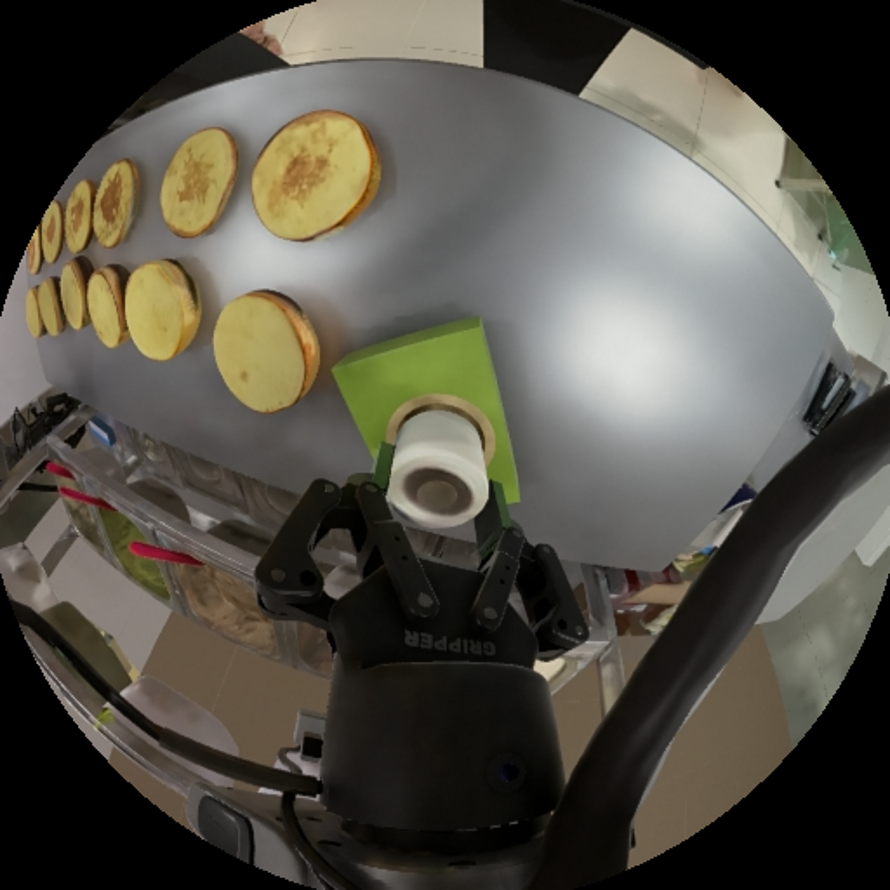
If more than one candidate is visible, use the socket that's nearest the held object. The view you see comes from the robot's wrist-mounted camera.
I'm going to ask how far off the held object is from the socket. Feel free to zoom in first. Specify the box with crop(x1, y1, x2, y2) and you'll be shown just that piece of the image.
crop(350, 340, 540, 530)
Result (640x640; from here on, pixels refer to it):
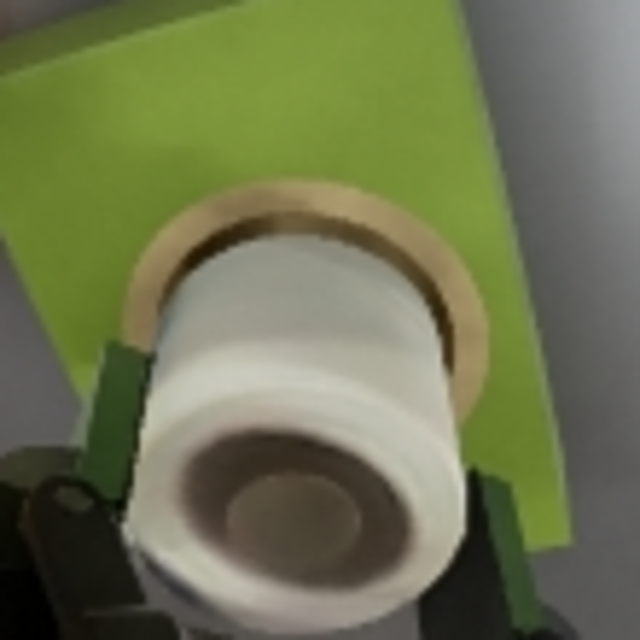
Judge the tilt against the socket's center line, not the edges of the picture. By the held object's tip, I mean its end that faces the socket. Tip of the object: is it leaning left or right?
Left.
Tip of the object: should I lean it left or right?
Right.
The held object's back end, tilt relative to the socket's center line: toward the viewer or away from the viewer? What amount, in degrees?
Toward, 2°
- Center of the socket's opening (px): x=303, y=347
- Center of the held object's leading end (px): x=296, y=361
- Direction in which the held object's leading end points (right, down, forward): [-0.01, -0.57, 0.82]
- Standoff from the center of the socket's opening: 6.2 mm
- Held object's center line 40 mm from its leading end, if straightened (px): x=268, y=497
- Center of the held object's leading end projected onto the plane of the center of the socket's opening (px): x=299, y=343
